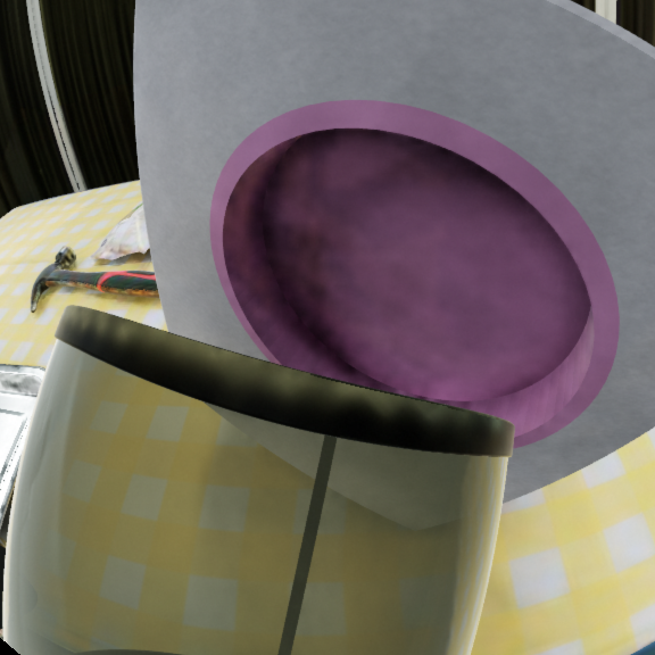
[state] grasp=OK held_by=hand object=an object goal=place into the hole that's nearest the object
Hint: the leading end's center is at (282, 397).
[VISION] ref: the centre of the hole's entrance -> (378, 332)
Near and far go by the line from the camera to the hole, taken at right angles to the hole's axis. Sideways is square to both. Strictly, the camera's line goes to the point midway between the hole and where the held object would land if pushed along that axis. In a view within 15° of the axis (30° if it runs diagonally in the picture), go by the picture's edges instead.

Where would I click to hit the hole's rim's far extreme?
(323, 399)
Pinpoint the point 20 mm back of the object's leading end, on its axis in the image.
(259, 497)
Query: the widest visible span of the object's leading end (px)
464 px
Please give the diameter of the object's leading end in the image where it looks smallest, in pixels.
48 px
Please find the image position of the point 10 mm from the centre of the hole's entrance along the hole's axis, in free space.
(356, 367)
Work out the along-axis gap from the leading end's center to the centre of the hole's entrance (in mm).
21.6 mm
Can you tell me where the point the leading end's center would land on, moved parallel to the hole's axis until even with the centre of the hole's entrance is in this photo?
(338, 324)
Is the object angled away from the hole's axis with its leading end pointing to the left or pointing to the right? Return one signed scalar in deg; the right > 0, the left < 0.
-22
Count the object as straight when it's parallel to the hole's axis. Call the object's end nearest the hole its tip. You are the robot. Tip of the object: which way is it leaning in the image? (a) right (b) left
b
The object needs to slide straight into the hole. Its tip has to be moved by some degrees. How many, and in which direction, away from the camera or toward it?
19 degrees, away from the camera.
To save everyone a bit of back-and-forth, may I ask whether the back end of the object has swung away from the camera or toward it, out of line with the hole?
Away
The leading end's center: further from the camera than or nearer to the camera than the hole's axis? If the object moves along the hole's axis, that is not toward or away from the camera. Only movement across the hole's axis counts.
Further
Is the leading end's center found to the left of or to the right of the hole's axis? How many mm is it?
Left, 7.8 mm
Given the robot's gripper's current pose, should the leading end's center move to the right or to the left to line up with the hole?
Right
